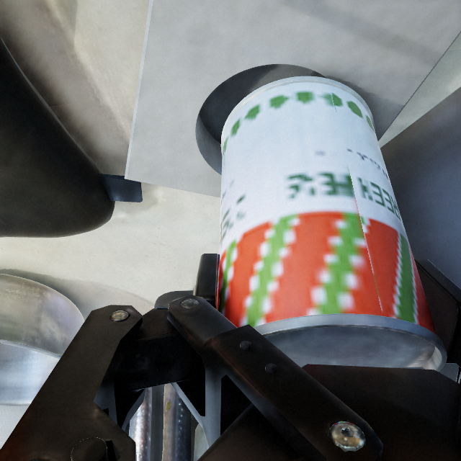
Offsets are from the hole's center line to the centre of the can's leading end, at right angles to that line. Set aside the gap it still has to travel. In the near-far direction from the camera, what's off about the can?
It's too far from the camera.

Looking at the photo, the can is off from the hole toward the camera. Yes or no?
No

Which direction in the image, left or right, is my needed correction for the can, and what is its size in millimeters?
Left, 11.2 mm
